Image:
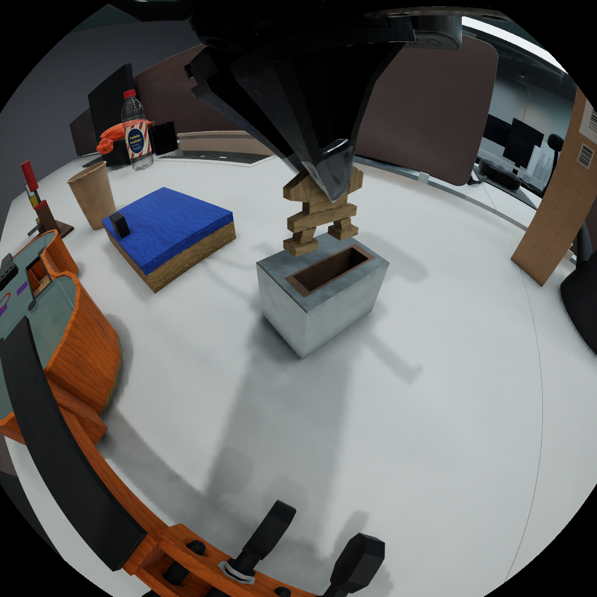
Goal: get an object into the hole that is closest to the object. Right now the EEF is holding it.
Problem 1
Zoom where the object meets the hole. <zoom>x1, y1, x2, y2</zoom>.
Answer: <zoom>250, 180, 410, 340</zoom>
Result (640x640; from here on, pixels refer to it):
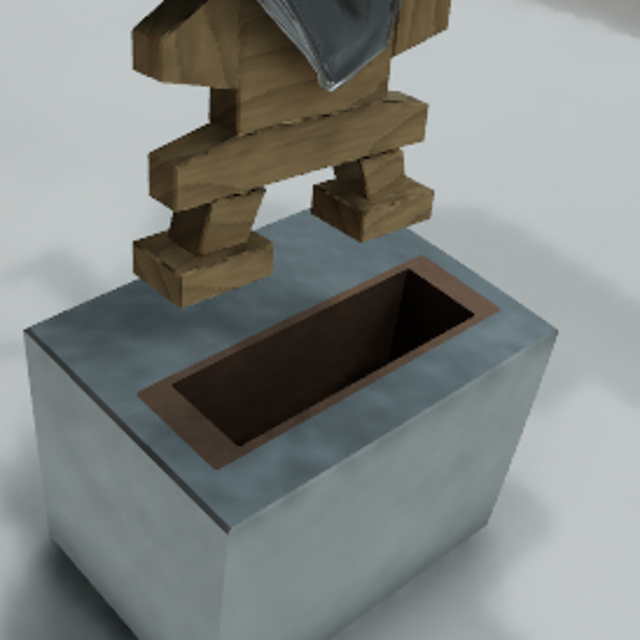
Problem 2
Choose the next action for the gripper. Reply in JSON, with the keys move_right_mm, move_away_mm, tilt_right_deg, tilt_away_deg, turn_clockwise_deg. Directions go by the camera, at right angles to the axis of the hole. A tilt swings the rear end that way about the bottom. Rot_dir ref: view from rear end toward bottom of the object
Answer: {"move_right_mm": 8.0, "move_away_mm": 0.2, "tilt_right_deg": 2, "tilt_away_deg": -6, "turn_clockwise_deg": -2}
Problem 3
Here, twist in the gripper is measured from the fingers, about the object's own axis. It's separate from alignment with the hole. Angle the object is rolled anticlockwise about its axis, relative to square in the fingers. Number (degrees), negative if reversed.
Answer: -1
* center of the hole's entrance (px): (334, 346)
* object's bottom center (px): (292, 243)
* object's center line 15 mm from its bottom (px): (299, 144)
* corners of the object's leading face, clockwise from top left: (131, 274), (380, 191), (431, 219), (180, 310)
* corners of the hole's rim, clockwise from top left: (170, 385), (408, 268), (476, 315), (238, 447)
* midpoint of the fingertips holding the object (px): (325, 62)
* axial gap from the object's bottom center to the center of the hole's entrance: 17.7 mm
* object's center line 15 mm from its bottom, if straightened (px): (302, 149)
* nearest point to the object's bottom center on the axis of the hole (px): (349, 250)
